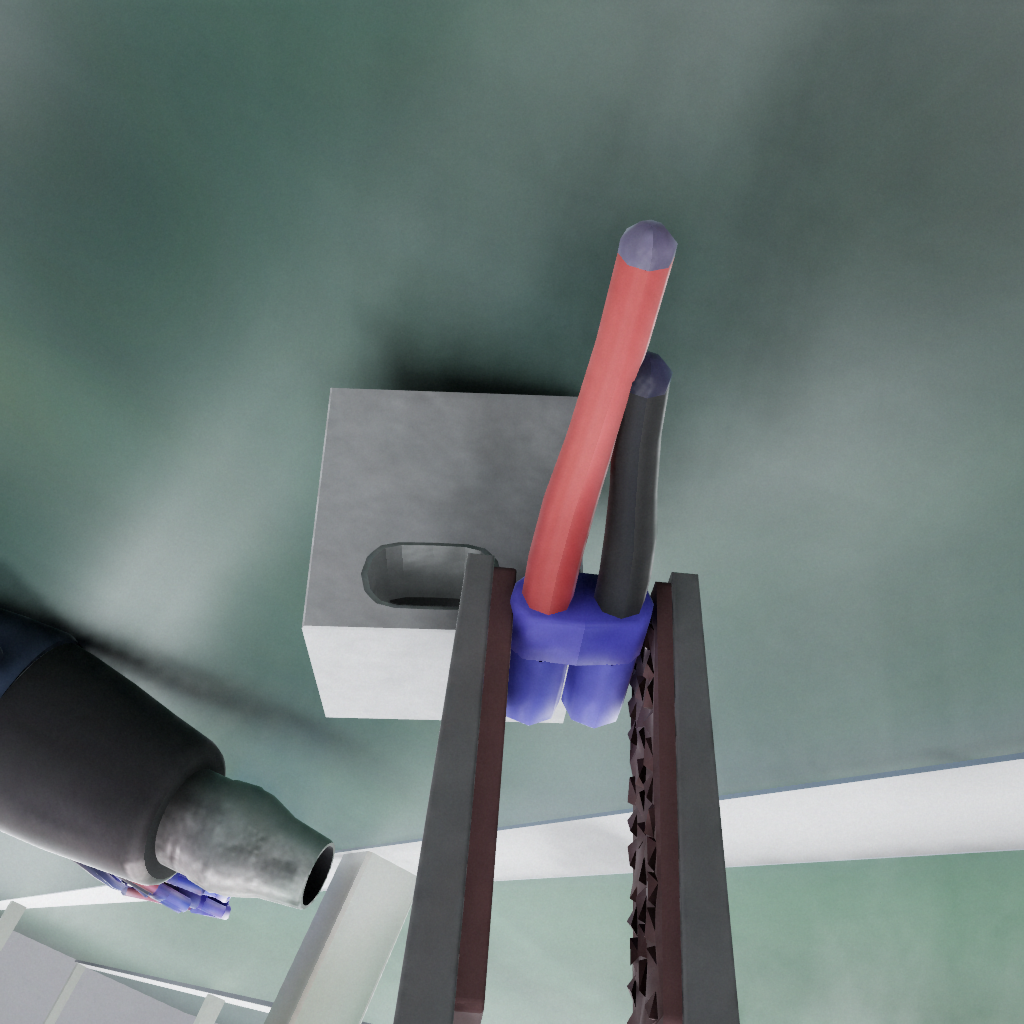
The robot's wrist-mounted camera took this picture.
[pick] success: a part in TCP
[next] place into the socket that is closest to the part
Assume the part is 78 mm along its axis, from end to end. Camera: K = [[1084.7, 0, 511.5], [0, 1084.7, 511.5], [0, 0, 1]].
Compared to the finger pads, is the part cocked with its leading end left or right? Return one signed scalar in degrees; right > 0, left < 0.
-1
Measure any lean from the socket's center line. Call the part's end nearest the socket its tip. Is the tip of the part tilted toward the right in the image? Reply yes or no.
no
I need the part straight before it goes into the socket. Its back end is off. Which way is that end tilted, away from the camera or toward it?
Away from the camera.
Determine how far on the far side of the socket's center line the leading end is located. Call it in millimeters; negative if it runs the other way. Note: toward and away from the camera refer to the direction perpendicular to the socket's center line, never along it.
-19.6
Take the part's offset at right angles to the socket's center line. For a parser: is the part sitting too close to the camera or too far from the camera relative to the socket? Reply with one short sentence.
It is too close to the camera.
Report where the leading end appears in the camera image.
[559, 702]
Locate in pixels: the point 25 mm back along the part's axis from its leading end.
[584, 593]
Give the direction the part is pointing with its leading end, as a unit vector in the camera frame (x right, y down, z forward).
[-0.09, 0.68, 0.73]
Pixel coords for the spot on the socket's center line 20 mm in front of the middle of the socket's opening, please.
[429, 507]
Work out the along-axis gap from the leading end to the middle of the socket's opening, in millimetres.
1.6 mm
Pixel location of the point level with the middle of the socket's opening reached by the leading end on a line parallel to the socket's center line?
[558, 706]
